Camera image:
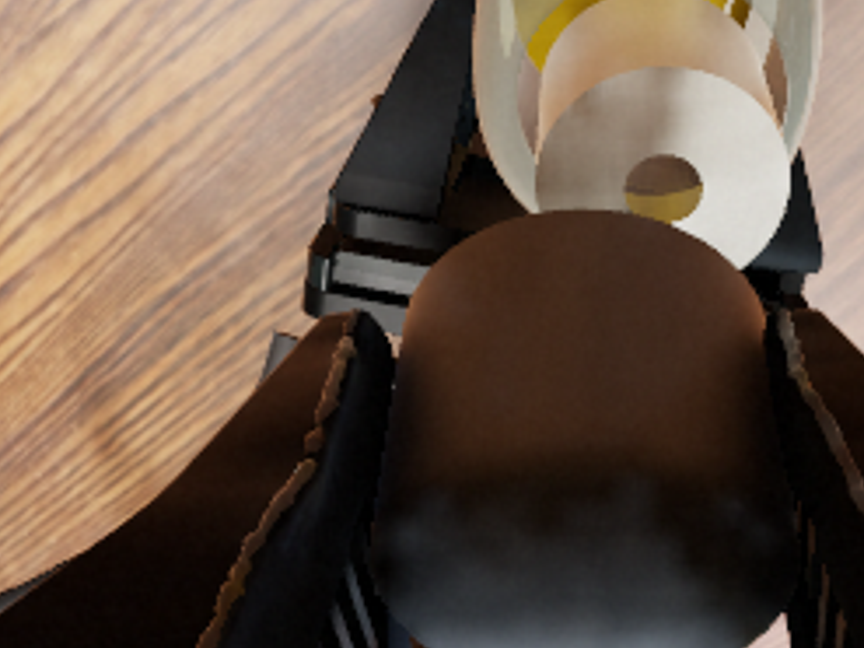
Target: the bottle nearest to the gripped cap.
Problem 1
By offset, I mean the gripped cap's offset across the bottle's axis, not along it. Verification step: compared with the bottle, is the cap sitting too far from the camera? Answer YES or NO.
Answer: YES
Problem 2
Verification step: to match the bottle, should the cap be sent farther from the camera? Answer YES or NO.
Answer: NO
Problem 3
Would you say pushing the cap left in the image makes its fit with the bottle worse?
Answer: Yes
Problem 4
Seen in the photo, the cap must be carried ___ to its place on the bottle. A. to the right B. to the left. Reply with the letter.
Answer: A
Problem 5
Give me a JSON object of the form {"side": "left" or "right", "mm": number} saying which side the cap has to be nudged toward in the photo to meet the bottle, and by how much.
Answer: {"side": "right", "mm": 8.0}
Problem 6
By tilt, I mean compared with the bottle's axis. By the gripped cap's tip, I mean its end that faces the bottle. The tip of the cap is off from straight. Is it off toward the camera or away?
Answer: toward
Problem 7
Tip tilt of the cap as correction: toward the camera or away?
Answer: As correction, the tip should be tilted 9° away from the camera.
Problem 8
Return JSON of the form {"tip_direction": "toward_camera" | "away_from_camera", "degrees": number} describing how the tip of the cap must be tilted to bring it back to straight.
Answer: {"tip_direction": "away_from_camera", "degrees": 9}
